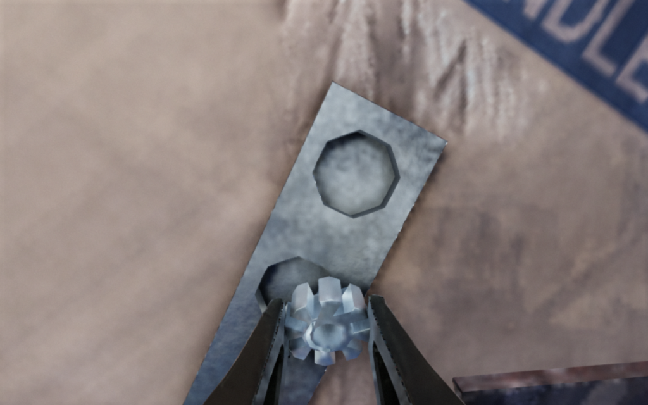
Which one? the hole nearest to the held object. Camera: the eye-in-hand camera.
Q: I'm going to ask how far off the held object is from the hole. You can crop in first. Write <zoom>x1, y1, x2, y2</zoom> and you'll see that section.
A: <zoom>210, 185, 430, 405</zoom>
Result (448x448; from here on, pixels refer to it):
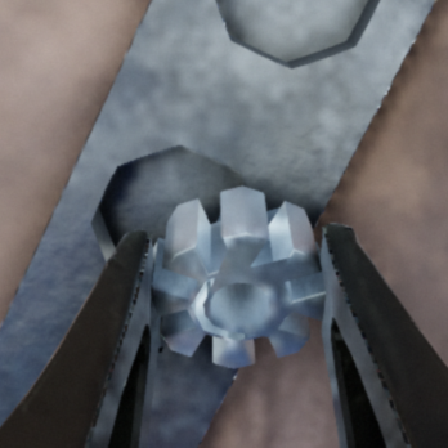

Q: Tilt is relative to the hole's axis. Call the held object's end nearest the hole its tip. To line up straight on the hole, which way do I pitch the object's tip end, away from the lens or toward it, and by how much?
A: Away from the lens, 14°

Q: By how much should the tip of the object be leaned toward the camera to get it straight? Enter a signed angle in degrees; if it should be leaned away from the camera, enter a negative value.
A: -14°

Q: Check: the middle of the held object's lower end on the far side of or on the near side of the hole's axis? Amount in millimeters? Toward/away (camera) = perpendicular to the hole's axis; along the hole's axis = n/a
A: far side, 3 mm

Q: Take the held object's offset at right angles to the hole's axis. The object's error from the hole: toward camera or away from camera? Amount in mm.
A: Away from camera, 3 mm.

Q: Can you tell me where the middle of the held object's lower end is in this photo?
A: (236,253)

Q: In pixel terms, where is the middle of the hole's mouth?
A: (176,226)

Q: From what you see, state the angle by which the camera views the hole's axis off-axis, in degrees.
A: 28°

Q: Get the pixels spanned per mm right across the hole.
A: 5.0

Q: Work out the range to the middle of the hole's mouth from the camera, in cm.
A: 11.4 cm

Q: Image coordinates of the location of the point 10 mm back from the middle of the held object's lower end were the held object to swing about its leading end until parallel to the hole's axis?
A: (239,284)

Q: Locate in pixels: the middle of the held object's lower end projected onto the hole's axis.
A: (174,239)

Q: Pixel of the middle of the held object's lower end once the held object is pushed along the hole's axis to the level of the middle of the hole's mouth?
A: (235,239)

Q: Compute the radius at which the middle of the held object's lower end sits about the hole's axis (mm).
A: 12 mm
